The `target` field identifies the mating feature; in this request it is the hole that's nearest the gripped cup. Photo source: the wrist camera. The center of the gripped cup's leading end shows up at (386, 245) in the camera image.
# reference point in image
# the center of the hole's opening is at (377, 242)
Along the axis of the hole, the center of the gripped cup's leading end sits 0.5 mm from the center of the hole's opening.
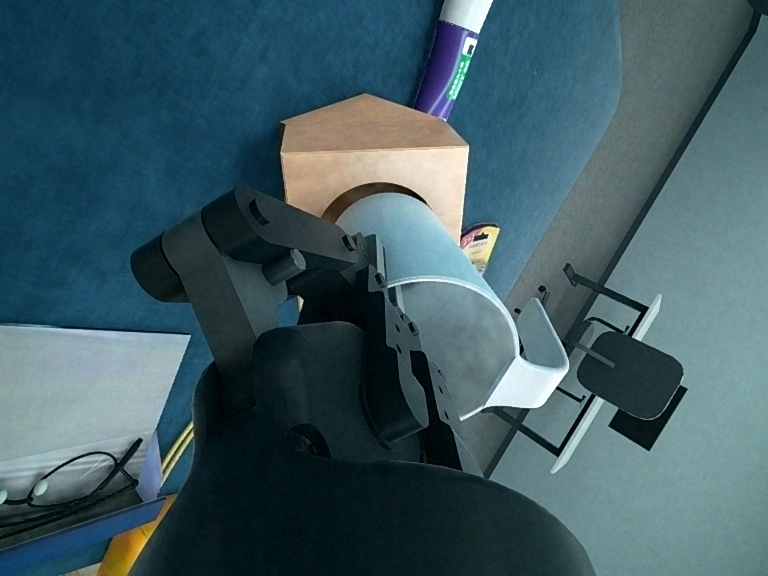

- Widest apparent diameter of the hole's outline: 125 px
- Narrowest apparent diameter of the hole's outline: 110 px
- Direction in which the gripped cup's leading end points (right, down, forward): [-0.12, -0.53, 0.84]

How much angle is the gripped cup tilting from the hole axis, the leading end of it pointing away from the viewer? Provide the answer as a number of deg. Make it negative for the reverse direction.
0

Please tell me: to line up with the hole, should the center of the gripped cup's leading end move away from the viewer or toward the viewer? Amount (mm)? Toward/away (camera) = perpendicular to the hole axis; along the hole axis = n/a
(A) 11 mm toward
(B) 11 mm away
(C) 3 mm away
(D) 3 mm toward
D

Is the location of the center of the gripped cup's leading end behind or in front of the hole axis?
Behind

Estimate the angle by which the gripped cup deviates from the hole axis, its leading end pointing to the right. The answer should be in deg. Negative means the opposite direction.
0
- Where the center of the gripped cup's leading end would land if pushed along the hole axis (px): (386, 245)
